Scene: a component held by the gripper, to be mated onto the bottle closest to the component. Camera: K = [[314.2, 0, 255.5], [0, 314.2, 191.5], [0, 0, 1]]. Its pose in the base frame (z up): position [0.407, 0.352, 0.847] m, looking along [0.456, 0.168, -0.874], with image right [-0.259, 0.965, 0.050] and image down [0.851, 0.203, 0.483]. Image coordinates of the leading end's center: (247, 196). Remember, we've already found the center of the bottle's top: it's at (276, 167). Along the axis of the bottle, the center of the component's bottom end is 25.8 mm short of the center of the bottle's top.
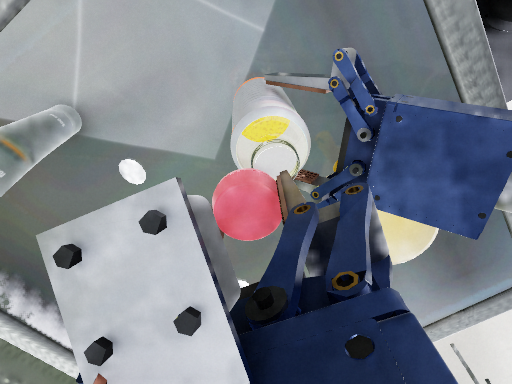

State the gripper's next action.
Move the component 19.6 mm right and 3.3 mm closer to the camera. Then guide it straight on.
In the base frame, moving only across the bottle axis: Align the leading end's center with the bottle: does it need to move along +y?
Yes
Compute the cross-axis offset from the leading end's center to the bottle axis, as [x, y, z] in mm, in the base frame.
[-10.8, 16.7, 0.0]
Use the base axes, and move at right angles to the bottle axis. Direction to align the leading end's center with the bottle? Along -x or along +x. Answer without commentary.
-x
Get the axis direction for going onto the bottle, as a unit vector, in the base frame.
[0.00, 0.00, -1.00]
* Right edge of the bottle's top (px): (299, 163)
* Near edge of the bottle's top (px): (273, 145)
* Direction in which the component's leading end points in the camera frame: [-0.05, -0.49, 0.87]
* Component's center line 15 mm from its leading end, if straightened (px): (248, 210)
